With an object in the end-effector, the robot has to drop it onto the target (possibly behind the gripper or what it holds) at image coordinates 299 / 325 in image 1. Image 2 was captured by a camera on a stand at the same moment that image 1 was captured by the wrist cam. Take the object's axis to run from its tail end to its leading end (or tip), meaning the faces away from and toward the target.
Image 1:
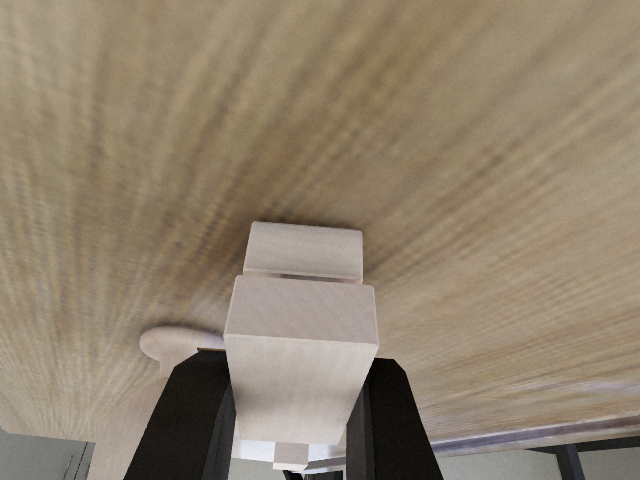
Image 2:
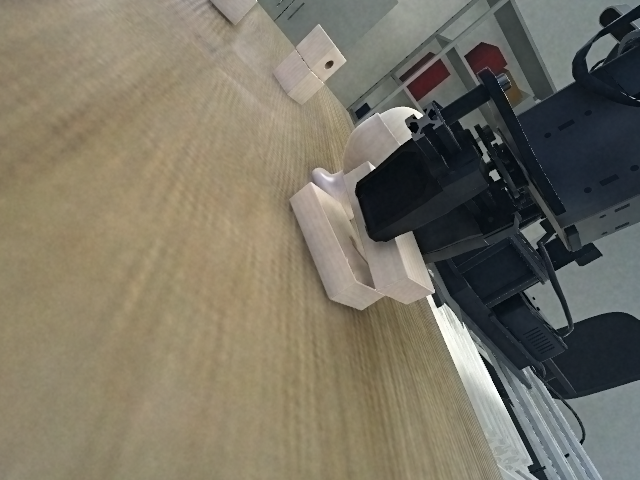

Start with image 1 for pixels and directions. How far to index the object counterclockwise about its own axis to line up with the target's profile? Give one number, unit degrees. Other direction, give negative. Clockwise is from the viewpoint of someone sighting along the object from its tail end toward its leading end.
0.9
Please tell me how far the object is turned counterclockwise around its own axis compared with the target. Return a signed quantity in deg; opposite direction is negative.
-0.9
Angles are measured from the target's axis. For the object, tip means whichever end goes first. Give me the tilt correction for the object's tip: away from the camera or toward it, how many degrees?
Toward the camera, 9.1°
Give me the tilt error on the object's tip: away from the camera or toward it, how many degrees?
Away from the camera, 9.1°
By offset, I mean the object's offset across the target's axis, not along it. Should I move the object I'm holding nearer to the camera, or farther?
I should move it farther.
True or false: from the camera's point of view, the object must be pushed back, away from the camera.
True
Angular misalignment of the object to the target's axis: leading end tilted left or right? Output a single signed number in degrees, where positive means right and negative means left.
-0.8
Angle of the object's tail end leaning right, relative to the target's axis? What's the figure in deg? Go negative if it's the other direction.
0.8
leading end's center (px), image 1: (298,348)
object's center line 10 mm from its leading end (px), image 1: (295,385)
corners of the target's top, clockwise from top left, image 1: (240,270), (365,280), (337,360), (256,354)
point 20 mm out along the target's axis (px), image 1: (293,394)
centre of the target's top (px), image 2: (347,236)
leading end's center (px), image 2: (373,239)
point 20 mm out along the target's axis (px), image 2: (381,211)
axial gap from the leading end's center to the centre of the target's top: 10.5 mm
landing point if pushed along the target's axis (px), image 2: (355,251)
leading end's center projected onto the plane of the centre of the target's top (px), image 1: (301,311)
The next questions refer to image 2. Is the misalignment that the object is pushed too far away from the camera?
No
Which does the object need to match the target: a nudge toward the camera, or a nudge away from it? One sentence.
It needs a nudge away from the camera.
